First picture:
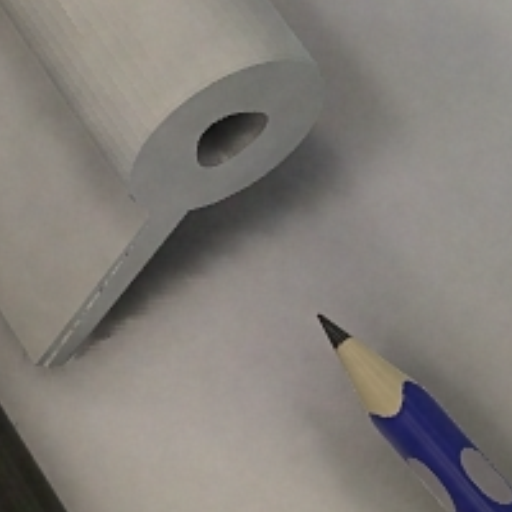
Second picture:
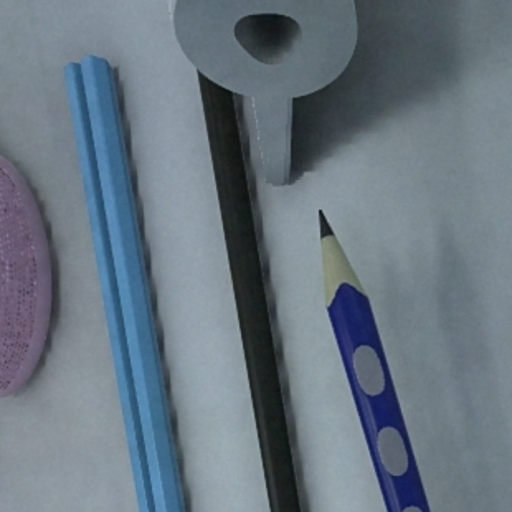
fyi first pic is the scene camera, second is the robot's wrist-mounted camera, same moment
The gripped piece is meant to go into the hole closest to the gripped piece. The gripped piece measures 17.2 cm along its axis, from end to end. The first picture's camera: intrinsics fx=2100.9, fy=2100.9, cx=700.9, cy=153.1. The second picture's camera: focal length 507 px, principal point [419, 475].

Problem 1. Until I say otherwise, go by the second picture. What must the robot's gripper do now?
Swing the gripped piece's back end 8 degrees to the left, pivoting on its leading end. Move the gripped piece 3.7 mm to the left and 7.7 mm toward the viewer. Then slide it straight in.
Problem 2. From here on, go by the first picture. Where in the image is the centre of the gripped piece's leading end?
[318, 314]
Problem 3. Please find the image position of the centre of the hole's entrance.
[229, 137]
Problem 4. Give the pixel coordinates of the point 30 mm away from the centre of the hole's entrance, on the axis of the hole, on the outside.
[368, 332]
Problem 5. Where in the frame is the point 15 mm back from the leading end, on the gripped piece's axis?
[400, 409]
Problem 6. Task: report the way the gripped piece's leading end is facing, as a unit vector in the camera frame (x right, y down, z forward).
[-0.67, -0.71, 0.24]
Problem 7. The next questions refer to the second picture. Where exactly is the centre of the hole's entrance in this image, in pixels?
[269, 38]
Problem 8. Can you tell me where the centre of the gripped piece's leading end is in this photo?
[320, 210]
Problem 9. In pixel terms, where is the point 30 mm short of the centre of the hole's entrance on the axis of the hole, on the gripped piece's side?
[301, 245]
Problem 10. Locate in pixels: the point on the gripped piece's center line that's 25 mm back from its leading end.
[363, 357]
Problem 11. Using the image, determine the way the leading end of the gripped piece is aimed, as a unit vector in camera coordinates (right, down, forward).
[-0.28, -0.96, -0.08]
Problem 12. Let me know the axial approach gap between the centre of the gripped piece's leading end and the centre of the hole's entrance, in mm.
21.4
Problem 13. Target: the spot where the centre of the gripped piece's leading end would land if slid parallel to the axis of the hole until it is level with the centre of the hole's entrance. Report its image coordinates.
[299, 76]
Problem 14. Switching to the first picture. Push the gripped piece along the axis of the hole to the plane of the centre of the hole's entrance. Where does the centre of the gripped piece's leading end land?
[223, 179]
